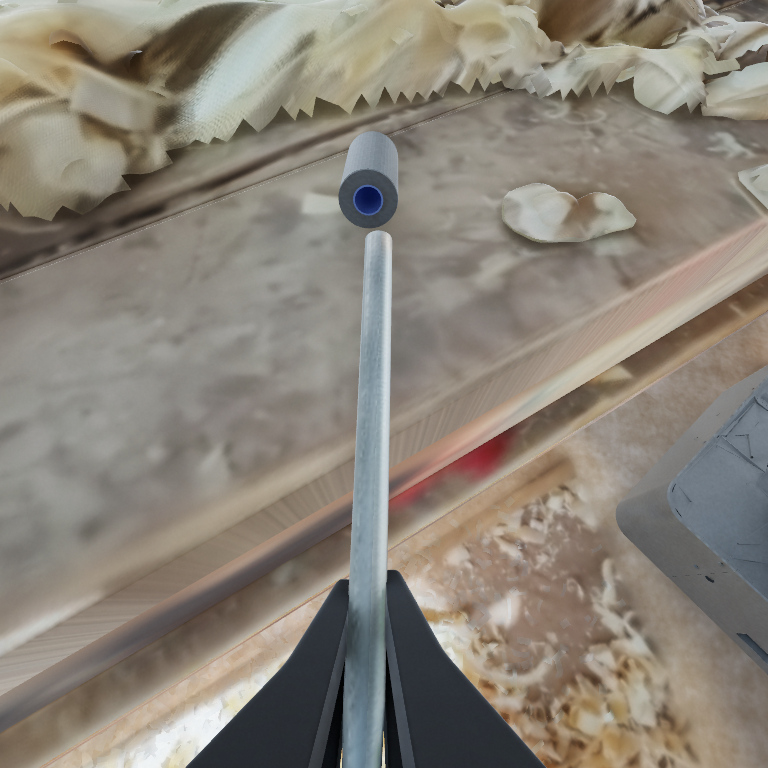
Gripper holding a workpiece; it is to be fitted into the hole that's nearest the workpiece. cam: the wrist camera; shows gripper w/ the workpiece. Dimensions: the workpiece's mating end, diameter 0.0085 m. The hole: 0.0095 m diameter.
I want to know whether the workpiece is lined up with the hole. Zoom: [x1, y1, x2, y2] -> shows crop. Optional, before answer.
[320, 130, 510, 320]
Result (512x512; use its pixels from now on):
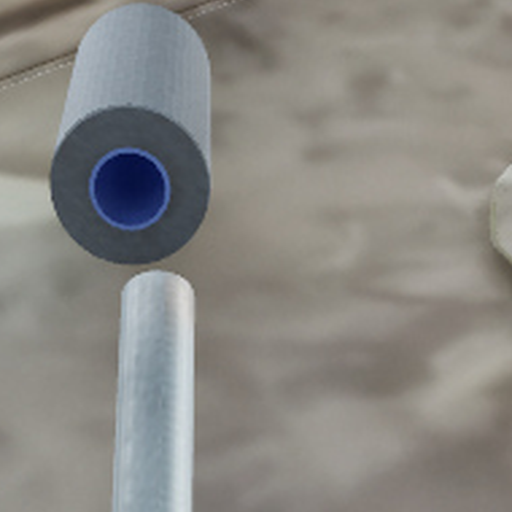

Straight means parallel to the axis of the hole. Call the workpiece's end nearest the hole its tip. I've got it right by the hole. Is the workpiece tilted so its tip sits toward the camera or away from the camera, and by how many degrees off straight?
Tip toward the camera, 19°

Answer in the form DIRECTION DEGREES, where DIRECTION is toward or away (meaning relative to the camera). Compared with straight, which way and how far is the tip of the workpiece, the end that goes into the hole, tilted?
toward 19

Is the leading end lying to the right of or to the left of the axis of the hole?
right

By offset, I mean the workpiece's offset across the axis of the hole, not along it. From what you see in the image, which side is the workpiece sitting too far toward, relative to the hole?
The right

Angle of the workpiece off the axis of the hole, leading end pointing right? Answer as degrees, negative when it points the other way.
-2

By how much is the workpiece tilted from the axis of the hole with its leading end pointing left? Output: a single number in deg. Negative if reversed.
2

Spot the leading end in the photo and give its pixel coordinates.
(158, 292)

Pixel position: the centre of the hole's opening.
(129, 189)

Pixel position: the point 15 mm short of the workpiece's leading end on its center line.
(154, 395)

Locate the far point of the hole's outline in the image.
(127, 225)

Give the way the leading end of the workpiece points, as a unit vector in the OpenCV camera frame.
[0.02, -0.90, 0.44]

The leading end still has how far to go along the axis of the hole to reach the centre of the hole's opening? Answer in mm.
28 mm

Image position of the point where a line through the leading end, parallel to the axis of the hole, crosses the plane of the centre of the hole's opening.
(164, 191)

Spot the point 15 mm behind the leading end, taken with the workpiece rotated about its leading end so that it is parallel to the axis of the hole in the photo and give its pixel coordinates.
(154, 360)
